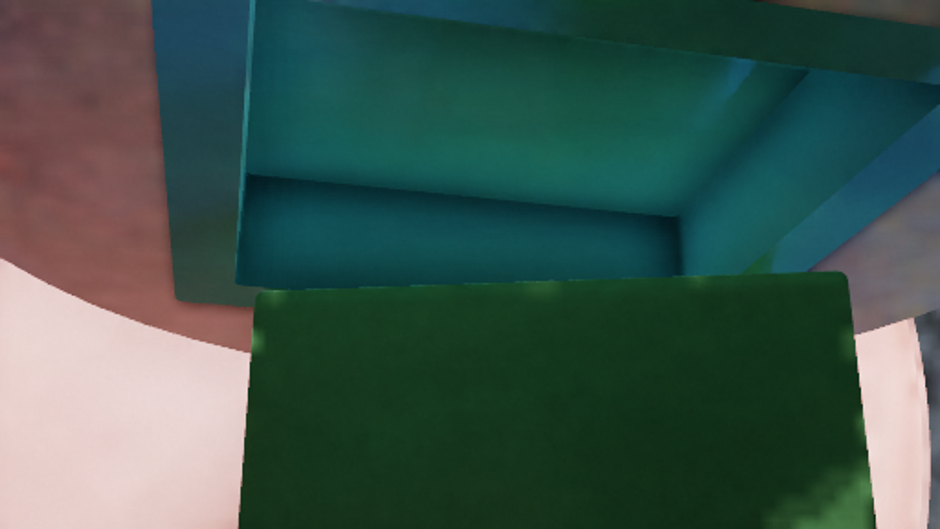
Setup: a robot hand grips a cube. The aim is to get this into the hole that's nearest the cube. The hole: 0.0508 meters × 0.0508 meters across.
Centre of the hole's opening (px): [530, 204]
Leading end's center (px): [556, 353]
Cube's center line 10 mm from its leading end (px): [558, 448]
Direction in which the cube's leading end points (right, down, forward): [0.00, -0.94, 0.33]
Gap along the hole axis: 6.9 mm
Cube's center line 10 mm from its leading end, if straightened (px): [558, 447]
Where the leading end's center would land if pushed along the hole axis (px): [554, 292]

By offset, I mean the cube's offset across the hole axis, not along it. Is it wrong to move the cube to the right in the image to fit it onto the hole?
Yes

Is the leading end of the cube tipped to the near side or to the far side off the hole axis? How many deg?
3.7° to the near side

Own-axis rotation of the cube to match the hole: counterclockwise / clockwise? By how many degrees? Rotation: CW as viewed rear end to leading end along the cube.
19.5° clockwise

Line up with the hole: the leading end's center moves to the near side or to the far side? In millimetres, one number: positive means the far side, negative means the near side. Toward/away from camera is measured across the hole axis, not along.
-21.6

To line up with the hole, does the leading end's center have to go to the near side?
Yes

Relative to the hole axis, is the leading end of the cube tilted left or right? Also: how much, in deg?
0.4° right
